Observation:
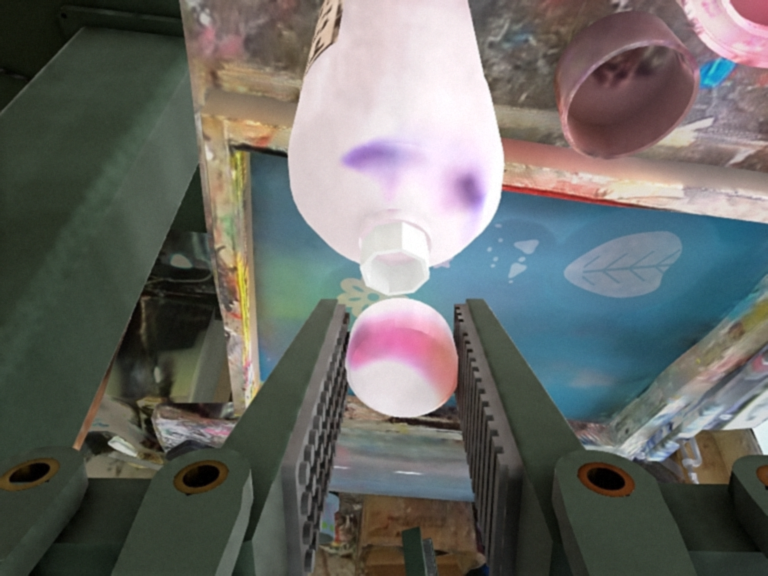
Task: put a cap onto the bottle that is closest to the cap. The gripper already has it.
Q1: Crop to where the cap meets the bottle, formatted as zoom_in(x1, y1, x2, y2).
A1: zoom_in(270, 210, 560, 500)
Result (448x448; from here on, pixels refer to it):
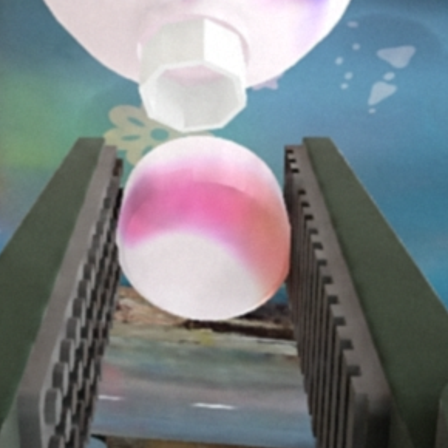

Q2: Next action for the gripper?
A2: Tilt the cap's rear end 30 deg away from the viewer, pivoting on its leading end. Shift the cap 2.4 mm to the left and 9.0 mm away from the viewer. Then push it straight on.

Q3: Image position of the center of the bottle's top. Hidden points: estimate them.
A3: (192, 97)

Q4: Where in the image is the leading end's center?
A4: (203, 208)

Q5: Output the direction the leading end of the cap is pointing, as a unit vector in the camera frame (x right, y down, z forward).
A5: [0.03, -0.33, 0.94]

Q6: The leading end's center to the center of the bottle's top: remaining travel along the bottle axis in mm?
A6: 34.1 mm

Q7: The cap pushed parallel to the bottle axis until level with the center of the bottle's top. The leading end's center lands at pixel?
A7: (205, 67)

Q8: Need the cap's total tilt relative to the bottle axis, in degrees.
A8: 30
